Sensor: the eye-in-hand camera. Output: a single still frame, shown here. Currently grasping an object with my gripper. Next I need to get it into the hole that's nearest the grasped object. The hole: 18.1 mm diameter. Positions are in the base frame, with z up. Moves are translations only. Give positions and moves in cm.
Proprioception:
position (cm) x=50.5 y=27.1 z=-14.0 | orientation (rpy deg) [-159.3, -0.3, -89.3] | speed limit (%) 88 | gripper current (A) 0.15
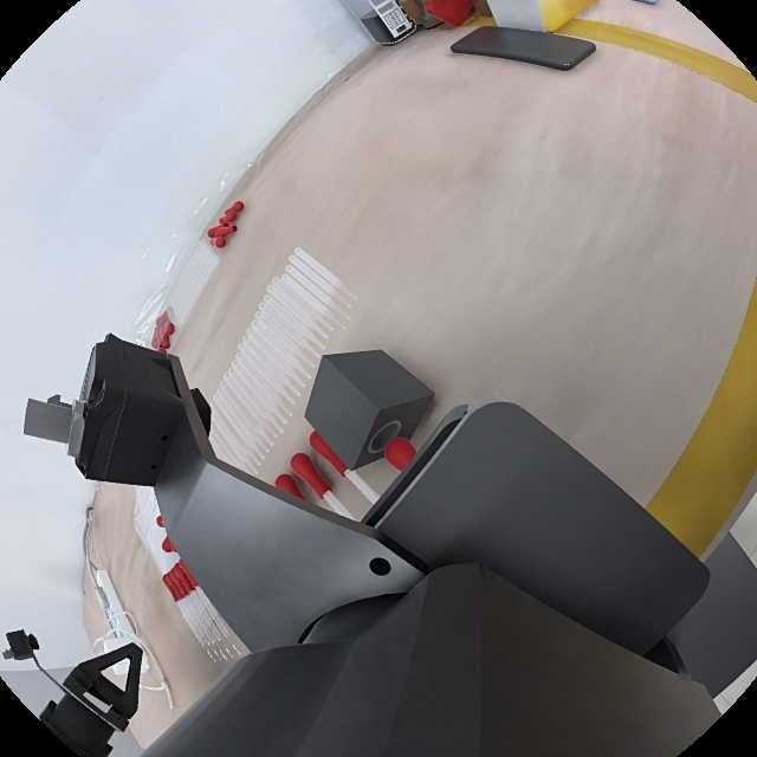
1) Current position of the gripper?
x=50.5 y=27.1 z=-14.0

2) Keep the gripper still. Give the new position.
x=50.5 y=27.1 z=-14.0

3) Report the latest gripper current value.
0.15 A
